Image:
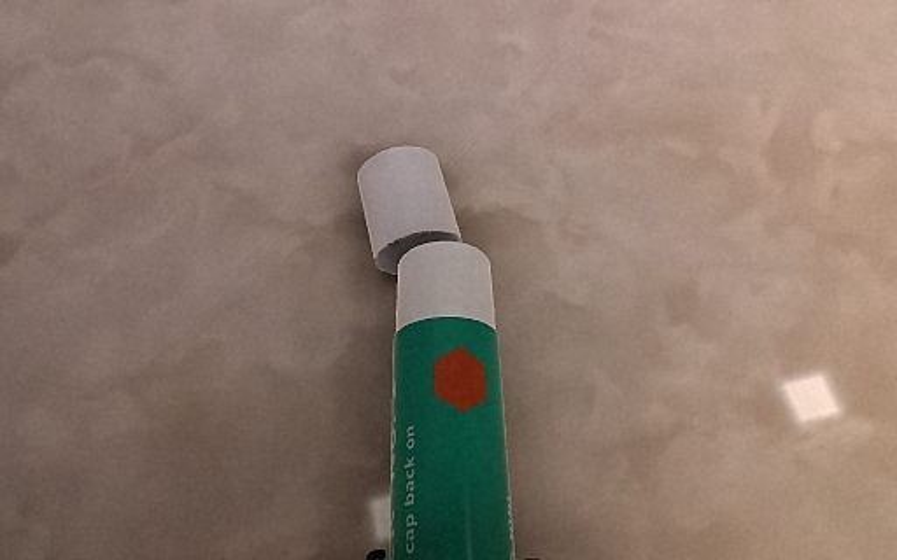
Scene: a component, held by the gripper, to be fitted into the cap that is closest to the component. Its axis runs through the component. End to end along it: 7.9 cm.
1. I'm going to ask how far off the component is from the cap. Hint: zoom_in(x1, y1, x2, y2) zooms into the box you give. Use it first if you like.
zoom_in(230, 0, 790, 560)
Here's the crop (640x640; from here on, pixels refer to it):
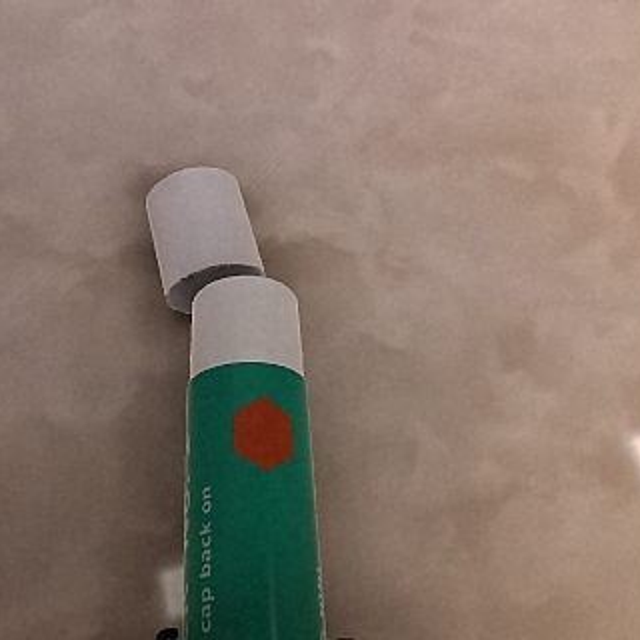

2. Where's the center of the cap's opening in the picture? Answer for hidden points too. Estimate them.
[216, 289]

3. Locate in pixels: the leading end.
[244, 304]

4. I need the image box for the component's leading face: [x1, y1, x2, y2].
[192, 274, 296, 330]

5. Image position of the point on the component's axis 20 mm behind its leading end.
[247, 413]

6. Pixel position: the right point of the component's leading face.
[297, 299]

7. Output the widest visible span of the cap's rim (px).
97

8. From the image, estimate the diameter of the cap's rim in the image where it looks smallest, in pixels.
42

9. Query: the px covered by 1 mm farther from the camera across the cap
2.3

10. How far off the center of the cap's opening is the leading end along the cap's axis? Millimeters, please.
9.6 mm

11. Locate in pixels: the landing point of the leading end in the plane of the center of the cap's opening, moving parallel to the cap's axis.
[231, 256]

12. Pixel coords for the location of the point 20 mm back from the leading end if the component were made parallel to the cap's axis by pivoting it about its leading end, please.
[275, 414]

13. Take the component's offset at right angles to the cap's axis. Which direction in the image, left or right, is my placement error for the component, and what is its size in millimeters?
Right, 4.3 mm

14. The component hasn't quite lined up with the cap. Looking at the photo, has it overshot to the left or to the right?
It has overshot to the right.

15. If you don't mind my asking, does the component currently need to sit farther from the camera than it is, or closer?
farther

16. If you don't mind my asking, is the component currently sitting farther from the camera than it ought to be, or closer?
closer

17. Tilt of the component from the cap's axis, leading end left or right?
right

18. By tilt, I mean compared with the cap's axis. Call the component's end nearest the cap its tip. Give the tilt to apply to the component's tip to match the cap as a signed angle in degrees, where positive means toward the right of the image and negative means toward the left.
-12°

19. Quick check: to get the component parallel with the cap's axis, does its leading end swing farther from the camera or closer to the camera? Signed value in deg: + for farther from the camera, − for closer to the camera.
-8

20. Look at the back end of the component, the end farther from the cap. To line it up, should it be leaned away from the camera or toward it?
Away
